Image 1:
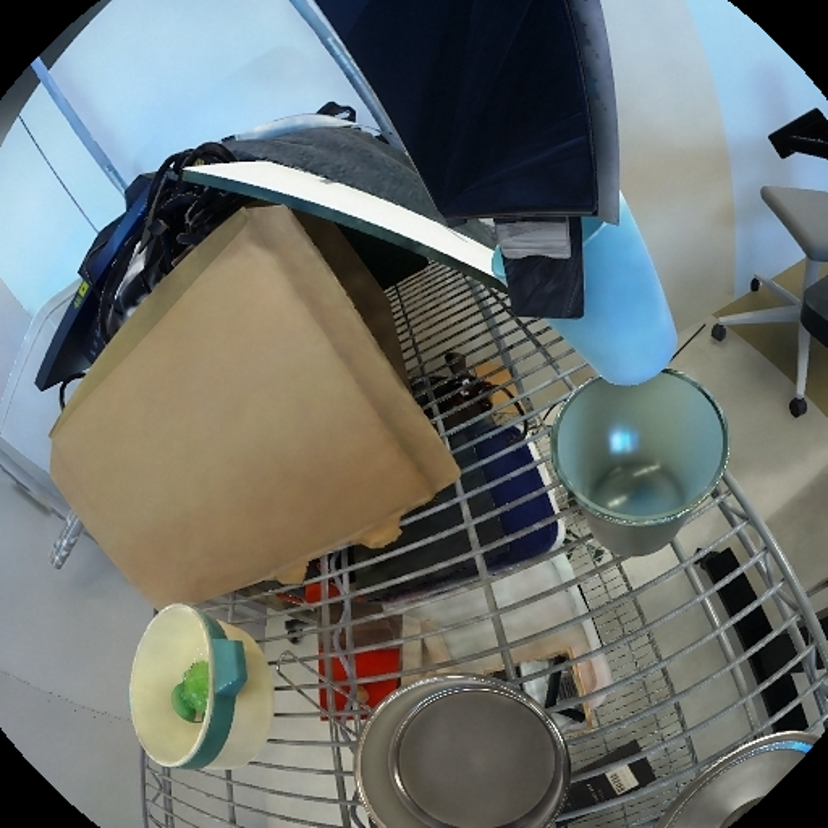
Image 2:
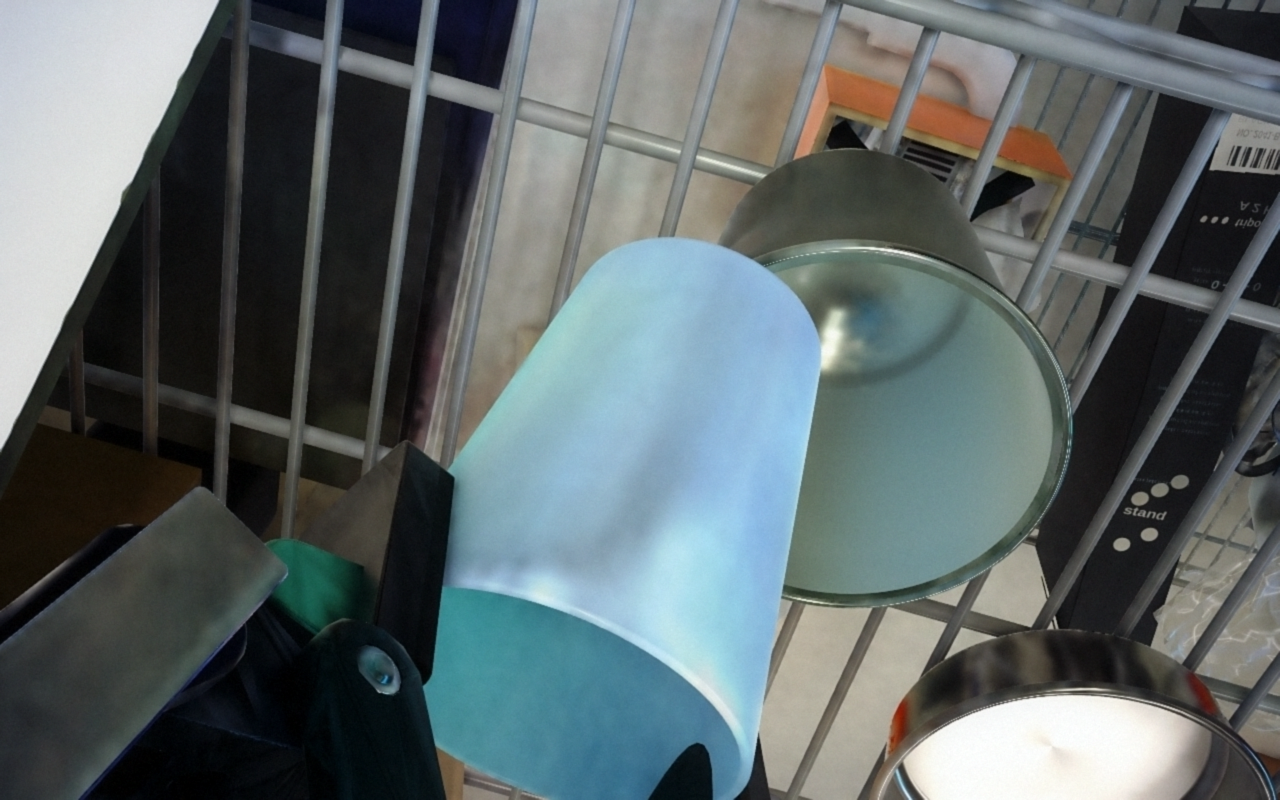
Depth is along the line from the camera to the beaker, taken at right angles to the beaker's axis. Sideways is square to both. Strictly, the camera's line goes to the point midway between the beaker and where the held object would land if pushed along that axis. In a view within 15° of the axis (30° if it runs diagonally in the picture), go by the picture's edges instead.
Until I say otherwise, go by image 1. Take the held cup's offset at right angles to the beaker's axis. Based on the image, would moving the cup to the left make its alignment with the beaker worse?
Yes
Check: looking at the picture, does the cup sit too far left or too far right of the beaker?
Too far left
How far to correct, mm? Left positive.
-0.9 mm
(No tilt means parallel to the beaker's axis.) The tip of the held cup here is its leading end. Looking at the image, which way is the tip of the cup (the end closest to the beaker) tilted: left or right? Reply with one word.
right
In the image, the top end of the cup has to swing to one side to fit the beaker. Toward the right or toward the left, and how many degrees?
Toward the right, 18°
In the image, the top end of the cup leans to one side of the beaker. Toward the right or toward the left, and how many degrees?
Toward the left, 18°
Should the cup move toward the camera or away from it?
toward
